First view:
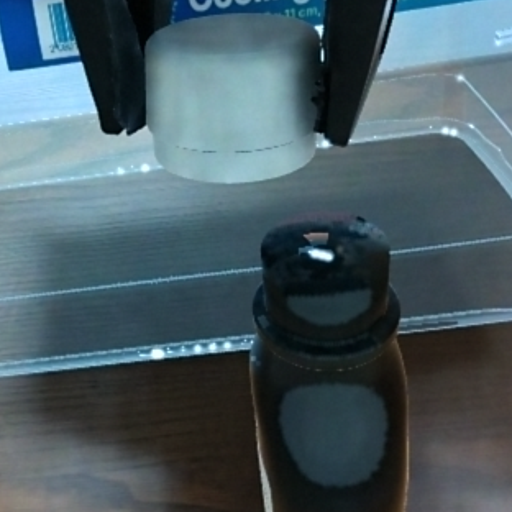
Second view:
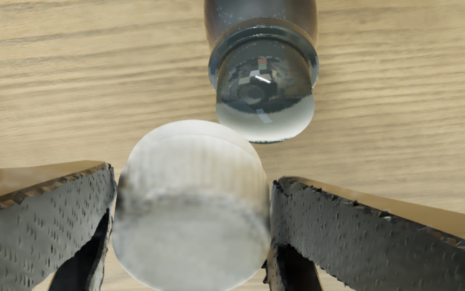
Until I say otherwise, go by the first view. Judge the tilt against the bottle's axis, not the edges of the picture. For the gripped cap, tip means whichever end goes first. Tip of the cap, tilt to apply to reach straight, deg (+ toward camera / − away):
-9.0°
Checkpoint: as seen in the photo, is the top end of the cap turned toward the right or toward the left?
right
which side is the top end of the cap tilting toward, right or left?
right
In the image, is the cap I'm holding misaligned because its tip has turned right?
No
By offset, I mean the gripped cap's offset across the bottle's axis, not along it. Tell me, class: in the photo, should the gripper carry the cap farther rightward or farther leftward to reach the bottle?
It should carry it farther rightward.
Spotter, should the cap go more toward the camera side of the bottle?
Yes
